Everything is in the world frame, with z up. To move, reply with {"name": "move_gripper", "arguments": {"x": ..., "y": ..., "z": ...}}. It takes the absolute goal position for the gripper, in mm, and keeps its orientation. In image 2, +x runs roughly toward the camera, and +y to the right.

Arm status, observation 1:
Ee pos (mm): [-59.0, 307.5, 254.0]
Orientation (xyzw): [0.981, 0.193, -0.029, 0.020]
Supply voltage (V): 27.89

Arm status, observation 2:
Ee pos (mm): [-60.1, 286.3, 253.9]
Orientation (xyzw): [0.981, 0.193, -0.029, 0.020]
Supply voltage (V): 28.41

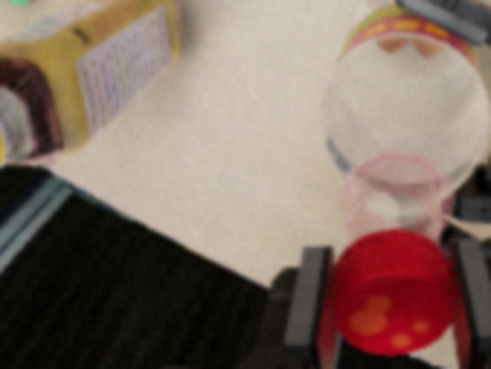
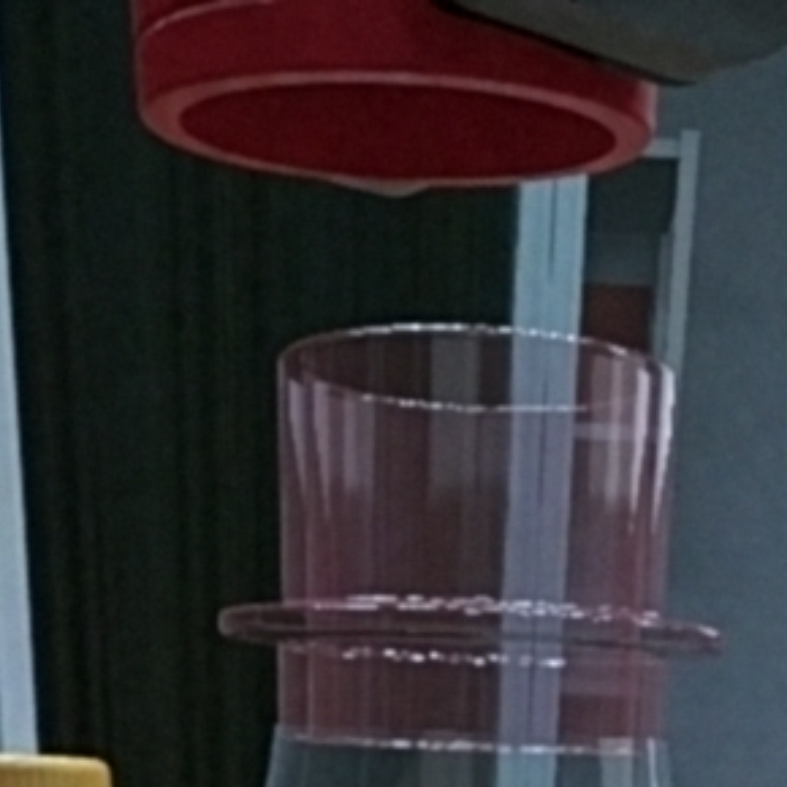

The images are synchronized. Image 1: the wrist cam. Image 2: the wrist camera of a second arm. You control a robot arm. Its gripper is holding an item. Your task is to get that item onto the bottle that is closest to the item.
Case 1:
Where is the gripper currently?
[-60.1, 286.3, 253.9]
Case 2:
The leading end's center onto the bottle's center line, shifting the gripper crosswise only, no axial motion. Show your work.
Now at [-60.1, 286.3, 253.9]
Move by [-2.0, 5.3, 0.0]
x: -60.1 - 2.0 = -62.1
y: 286.3 + 5.3 = 291.6
z: 253.9 + 0.0 = 253.9
Final answer: {"name": "move_gripper", "arguments": {"x": -62.1, "y": 291.6, "z": 253.9}}
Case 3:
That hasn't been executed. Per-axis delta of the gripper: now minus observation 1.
[-1.1, -21.2, -0.1]
